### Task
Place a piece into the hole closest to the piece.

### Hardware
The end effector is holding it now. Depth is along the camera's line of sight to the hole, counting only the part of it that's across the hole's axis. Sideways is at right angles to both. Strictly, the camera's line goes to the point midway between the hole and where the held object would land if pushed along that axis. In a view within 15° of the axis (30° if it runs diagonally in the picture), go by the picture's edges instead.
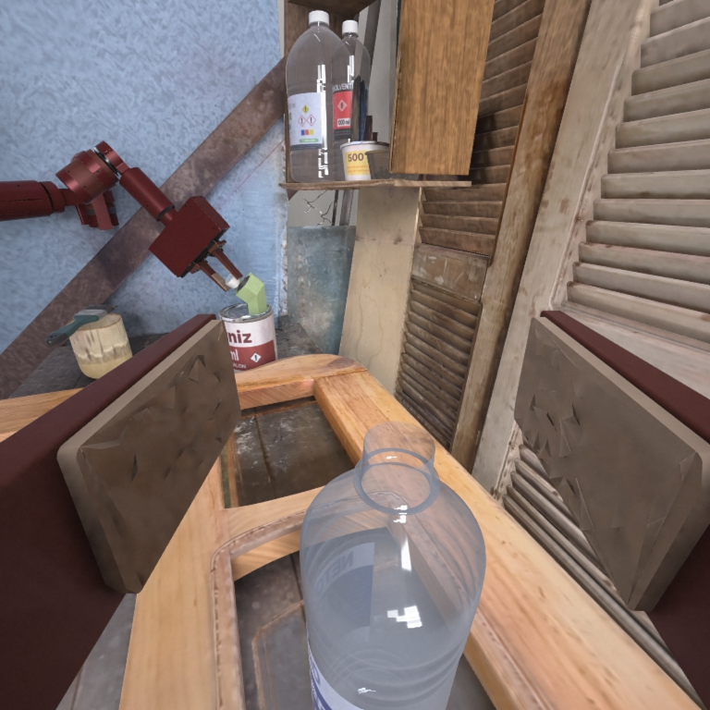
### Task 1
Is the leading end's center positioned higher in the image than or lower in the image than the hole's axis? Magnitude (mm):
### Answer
7.0 mm lower

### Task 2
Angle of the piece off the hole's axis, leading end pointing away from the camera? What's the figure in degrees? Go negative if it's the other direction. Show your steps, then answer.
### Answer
If it were straight, the piece would be seen about 79° from end-on
It's seen about 71° from end-on
Its tail end leans 79 - 71 = 8° nearer to the camera, so its leading end points further from the camera
=> 8
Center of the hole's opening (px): (243, 283)
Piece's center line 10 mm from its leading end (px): (232, 280)
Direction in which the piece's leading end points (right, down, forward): [0.64, 0.42, 0.64]
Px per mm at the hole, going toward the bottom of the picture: 0.5
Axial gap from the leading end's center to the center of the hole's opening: 7.2 mm
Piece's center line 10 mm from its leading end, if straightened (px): (232, 279)
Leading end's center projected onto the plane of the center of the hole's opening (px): (239, 284)
